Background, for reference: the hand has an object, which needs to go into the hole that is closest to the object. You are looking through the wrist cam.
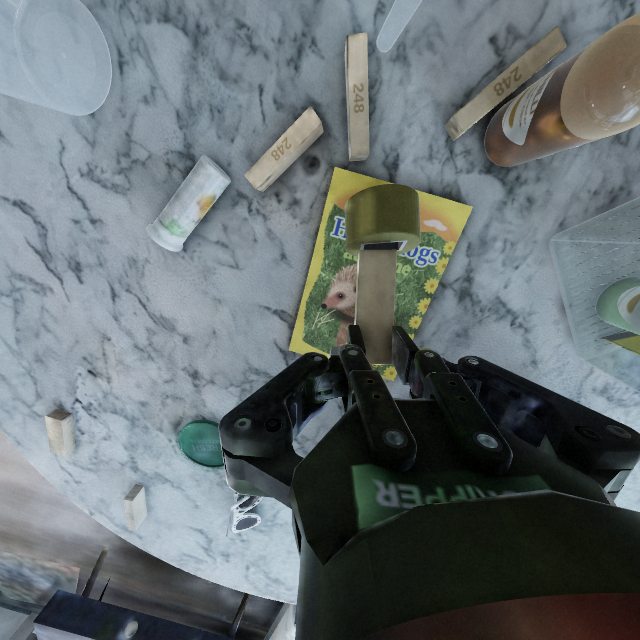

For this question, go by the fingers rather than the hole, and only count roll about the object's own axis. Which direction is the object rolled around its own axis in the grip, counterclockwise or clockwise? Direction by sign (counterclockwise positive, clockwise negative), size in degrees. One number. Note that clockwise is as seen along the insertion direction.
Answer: +3
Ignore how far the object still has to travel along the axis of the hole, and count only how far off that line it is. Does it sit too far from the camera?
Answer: No.
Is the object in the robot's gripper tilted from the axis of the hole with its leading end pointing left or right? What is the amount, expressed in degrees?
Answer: 3° right
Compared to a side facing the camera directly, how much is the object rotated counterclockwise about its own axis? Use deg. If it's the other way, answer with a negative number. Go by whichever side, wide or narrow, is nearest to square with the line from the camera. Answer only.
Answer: -9
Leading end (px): (376,253)
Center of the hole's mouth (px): (382,247)
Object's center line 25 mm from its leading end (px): (375,288)
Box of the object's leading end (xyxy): [357, 249, 397, 256]
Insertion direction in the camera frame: [-0.03, -1.00, 0.06]
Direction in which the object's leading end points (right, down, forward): [0.03, -1.00, 0.05]
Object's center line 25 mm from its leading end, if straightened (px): (377,288)
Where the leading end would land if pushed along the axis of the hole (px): (376,244)
